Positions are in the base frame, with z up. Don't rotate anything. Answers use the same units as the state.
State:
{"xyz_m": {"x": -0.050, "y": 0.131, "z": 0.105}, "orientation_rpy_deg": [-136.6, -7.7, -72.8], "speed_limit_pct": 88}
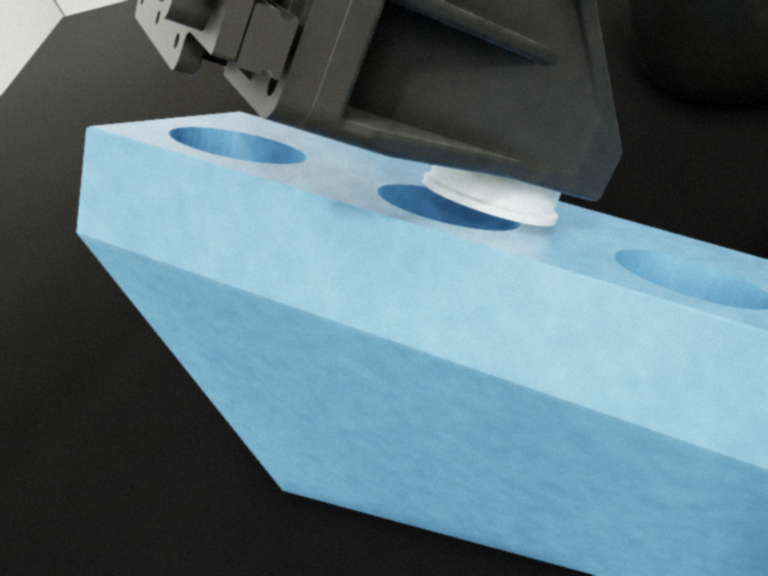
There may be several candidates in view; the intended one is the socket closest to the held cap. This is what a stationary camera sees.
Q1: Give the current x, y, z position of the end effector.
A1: {"x": -0.050, "y": 0.131, "z": 0.105}
